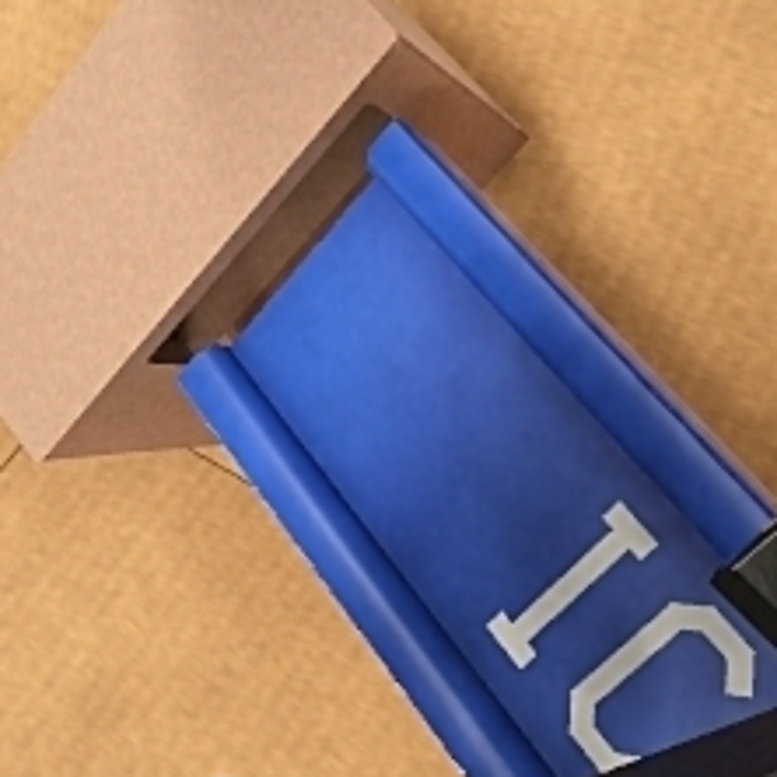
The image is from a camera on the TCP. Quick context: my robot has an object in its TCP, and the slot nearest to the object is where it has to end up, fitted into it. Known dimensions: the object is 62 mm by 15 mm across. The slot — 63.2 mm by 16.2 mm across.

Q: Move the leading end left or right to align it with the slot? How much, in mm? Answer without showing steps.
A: Left, 2 mm
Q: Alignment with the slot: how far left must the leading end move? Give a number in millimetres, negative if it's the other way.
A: +2
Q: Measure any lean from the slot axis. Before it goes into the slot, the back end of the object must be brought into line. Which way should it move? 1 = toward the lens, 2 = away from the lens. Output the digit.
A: 2
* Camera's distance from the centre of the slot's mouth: 19.2 cm
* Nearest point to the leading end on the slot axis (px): (299, 273)
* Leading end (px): (302, 262)
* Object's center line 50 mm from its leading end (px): (473, 467)
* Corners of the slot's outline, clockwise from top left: (367, 100), (406, 124), (196, 365), (144, 363)
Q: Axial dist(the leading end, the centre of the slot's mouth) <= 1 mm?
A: No
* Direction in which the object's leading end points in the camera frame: [-0.60, -0.72, 0.34]
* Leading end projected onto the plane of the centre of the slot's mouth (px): (278, 234)
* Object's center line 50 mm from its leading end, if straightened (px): (482, 470)
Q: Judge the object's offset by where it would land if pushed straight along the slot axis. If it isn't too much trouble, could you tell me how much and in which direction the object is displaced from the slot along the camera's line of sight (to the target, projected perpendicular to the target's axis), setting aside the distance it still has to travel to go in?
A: 2 mm toward the camera
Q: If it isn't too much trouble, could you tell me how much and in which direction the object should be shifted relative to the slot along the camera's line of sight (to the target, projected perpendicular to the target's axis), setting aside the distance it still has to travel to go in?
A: 2 mm away from the camera
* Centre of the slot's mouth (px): (274, 244)
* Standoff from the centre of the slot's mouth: 7 mm
